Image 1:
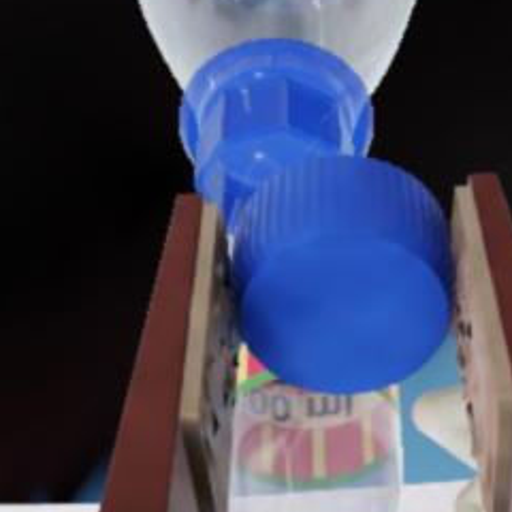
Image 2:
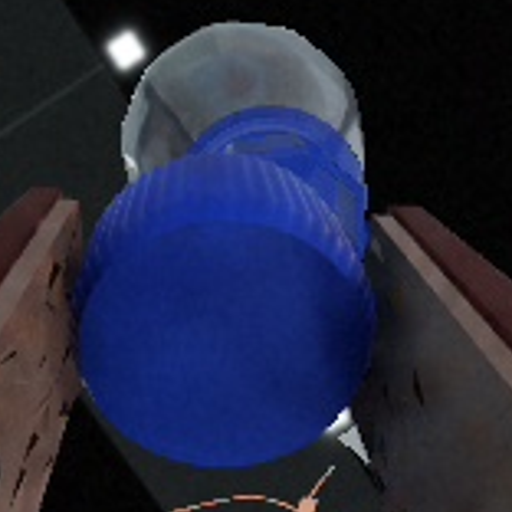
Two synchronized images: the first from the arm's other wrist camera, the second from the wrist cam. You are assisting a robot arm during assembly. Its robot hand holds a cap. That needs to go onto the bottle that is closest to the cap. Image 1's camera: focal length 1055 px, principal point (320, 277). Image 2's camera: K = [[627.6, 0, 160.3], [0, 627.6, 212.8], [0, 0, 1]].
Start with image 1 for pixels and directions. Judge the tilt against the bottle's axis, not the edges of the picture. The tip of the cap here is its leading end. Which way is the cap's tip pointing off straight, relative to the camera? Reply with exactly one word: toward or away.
away

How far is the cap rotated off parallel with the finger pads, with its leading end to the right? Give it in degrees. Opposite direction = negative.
0

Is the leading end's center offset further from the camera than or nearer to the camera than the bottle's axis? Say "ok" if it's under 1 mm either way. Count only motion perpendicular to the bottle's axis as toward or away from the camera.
nearer

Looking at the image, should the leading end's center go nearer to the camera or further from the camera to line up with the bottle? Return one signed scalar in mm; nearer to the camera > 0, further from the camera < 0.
-2.1
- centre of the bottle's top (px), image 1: (275, 189)
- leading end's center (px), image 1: (341, 246)
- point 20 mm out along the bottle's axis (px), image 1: (274, 281)
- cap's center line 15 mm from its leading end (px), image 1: (344, 314)
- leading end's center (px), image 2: (215, 276)
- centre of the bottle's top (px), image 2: (280, 230)
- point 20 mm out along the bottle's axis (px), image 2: (305, 281)
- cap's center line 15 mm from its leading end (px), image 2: (220, 347)
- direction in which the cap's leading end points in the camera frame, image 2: [0.05, -0.36, 0.93]
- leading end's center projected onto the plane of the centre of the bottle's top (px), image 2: (211, 237)
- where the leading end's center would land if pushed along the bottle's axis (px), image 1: (337, 177)
